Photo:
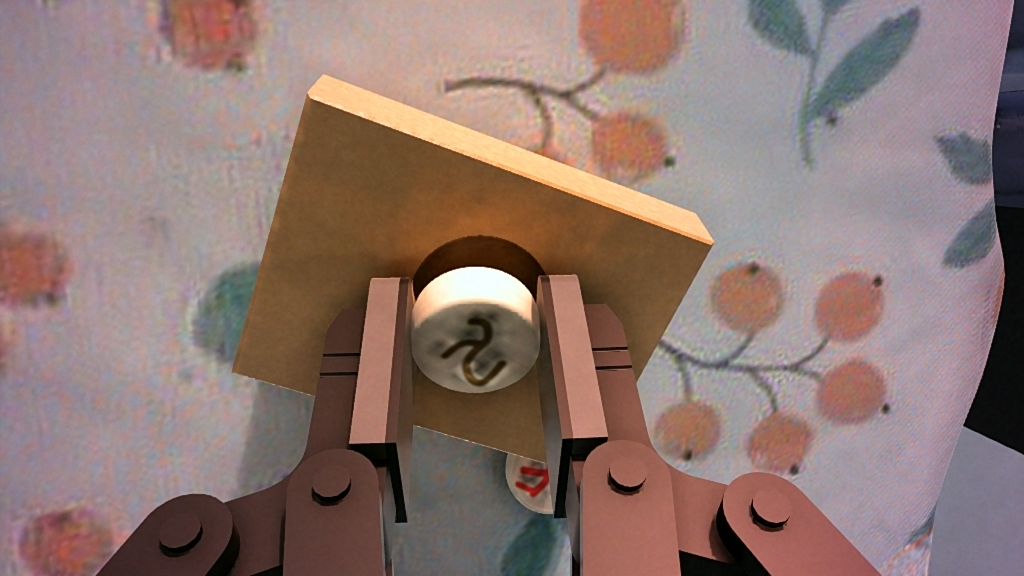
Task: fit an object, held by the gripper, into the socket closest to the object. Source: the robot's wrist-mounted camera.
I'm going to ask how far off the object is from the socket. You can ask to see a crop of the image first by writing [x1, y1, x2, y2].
[400, 200, 640, 440]
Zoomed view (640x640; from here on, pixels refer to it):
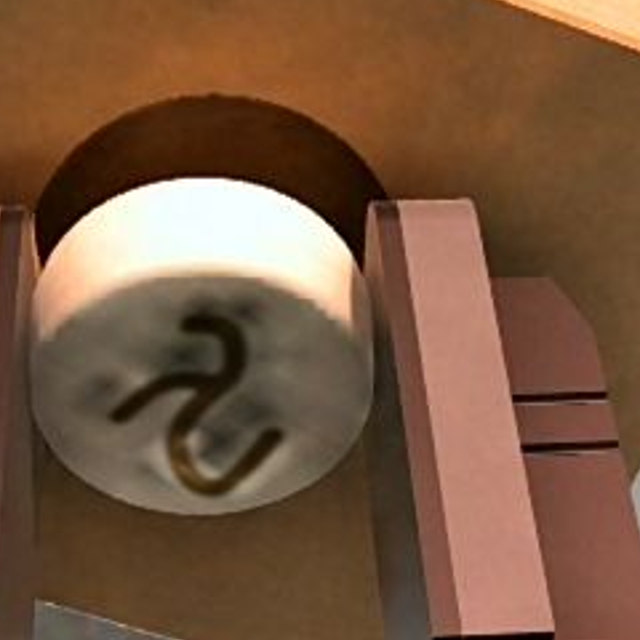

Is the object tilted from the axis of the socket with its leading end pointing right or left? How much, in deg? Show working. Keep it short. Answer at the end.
Leading end at [201, 303]
10 mm back along its center line: [202, 398]
If it were straight, that would be at [199, 377]
The difference has a component of 3.9 px right
At about 14.95 px/mm, that's 3.9 / 14.95 = 0.3 mm
Its tail end leans asin(0.3 / 10) = 2° that way, so its leading end points left
Answer: Left, 2°

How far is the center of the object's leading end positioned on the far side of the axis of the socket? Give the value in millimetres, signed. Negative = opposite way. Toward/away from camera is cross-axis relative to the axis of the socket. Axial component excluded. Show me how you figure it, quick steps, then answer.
Leading end at [201, 303], socket at [214, 266]
Gap along the axis ≈ 2.8 mm
Pushed straight in, it lands at [201, 285]
Its miss has a component of 18.6 px farther from the camera
Scale that way ≈ 12.18 px/mm
Offset = 18.6 / 12.18 = 1.5 mm
Answer: 1.5

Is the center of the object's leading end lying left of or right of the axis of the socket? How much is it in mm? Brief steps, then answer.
Leading end at [201, 303], socket at [214, 266]
Gap along the axis ≈ 2.8 mm
Pushed straight in, it lands at [201, 285]
Its miss has a component of 12.7 px left
Scale that way ≈ 13.88 px/mm
Offset = 12.7 / 13.88 = 0.9 mm
Answer: Left, 0.9 mm

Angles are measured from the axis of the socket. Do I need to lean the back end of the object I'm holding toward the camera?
Yes.

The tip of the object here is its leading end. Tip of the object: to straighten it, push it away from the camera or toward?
Away
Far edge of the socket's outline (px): [211, 425]
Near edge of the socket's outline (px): [217, 94]
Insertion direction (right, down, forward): [-0.03, -0.46, 0.89]
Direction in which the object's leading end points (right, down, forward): [-0.05, -0.61, 0.79]
